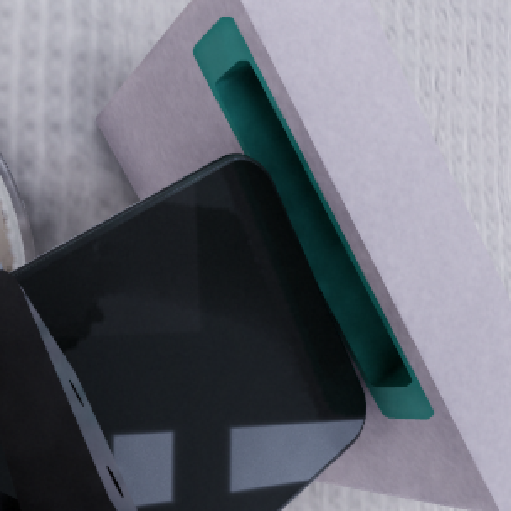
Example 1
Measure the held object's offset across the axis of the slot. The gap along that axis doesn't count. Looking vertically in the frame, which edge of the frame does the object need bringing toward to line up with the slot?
The top edge

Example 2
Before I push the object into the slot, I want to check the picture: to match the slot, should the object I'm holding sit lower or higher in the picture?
higher

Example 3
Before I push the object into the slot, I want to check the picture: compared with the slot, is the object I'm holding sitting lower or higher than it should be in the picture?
lower

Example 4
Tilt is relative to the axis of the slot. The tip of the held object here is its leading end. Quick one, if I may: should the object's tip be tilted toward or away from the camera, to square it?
Toward

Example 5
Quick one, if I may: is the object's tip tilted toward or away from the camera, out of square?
Away

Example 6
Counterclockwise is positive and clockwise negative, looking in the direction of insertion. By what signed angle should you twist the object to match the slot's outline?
+4.7°

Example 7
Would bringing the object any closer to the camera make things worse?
No
